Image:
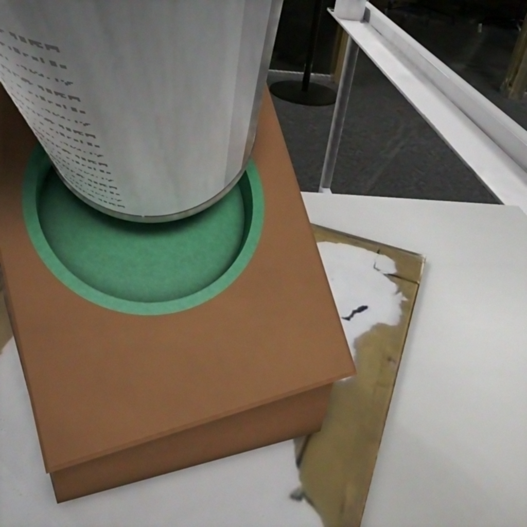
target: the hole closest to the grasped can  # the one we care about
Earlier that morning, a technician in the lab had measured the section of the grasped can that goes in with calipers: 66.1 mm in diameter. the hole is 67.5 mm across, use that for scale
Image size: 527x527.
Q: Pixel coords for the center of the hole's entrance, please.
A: (149, 197)

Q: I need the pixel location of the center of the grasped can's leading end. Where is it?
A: (151, 121)

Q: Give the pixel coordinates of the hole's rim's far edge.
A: (168, 103)

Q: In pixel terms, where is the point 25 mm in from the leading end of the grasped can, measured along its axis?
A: (144, 79)

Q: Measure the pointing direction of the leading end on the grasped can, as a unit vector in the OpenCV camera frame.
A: [-0.10, 0.21, 0.97]

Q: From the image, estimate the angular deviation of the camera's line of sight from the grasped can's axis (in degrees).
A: 26.3

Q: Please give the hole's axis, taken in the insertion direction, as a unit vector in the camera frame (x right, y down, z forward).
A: [-0.26, 0.24, 0.94]

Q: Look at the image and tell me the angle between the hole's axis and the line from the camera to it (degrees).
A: 20.6

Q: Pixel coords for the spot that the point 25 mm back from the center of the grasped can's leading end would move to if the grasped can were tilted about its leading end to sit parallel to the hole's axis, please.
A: (159, 78)

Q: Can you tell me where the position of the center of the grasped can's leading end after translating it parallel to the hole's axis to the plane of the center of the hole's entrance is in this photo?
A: (149, 132)

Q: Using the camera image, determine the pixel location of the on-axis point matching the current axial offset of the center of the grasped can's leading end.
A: (151, 188)

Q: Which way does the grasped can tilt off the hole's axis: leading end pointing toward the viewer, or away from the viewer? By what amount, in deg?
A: 3.1° away

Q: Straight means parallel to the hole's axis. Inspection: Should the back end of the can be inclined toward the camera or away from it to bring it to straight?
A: The back end should be inclined 3.1° away from the camera.

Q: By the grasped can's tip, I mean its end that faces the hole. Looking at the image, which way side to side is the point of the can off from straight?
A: Right

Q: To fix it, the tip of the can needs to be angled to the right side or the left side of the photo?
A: It needs to be angled to the left side.

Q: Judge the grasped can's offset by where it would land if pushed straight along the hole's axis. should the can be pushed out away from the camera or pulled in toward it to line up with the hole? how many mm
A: pulled in toward the camera, 22.2 mm

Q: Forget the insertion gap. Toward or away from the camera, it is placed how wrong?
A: Too far away from the camera
